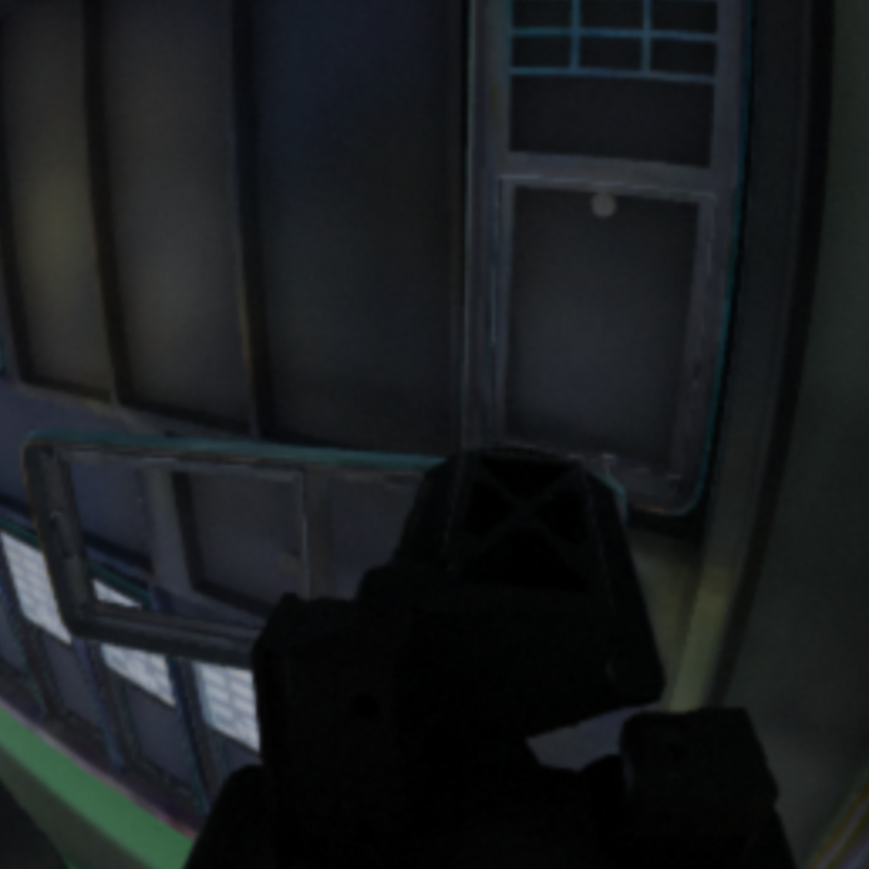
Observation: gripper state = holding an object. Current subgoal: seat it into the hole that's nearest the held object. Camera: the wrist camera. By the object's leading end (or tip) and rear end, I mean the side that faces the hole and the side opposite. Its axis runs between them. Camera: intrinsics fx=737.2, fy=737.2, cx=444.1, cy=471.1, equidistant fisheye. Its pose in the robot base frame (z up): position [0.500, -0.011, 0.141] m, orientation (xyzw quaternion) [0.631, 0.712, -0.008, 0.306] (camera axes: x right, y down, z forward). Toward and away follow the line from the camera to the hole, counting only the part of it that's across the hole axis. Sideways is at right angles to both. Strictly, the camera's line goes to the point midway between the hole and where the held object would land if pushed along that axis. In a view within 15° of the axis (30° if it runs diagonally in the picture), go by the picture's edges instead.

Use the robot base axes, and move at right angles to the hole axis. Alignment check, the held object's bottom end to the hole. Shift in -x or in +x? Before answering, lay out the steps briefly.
Move down in the image ≈ 9.8 mm, along [0.68, 0.73, 0.00]
Move away from the camera ≈ 29.7 mm, along [0.73, -0.68, 0.00]
x: 9.8 × 0.68 + 29.7 × 0.73 = 28.3 mm
Final answer: +x
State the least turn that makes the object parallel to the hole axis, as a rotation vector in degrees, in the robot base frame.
[19, 0, 0]
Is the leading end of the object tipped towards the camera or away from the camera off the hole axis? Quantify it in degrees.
13° away
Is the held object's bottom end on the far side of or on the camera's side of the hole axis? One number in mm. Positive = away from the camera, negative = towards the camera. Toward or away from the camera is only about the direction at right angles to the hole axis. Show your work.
Leading end at (302, 561), hole at (350, 573)
Gap along the axis ≈ 37.1 mm
Pushed straight in, it lands at (389, 492)
Its miss has a component of 81.3 px towards the camera
Scale that way ≈ 2.74 px/mm
Offset = 81.3 / 2.74 = 29.7 mm
Final answer: -29.7
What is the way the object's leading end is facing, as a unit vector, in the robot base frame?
[0.01, -0.32, -0.95]
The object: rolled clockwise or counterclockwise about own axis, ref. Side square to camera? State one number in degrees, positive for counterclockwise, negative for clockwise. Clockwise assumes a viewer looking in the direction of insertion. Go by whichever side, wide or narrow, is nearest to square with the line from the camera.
+29
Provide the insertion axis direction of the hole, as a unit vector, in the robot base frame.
[0.00, 0.00, -1.00]
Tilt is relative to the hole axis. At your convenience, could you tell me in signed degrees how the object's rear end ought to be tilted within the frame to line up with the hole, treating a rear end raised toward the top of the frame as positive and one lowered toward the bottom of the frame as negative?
+13°
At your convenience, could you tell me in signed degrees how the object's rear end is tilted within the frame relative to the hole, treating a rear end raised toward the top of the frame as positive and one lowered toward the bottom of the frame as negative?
-13°
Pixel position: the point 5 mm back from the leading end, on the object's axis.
(294, 573)
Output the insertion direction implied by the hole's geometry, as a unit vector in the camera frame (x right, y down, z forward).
[0.45, -0.38, 0.81]
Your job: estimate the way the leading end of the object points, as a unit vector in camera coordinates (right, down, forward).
[0.14, -0.42, 0.90]
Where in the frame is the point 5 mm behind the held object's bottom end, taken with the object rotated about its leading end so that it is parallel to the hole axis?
(288, 572)
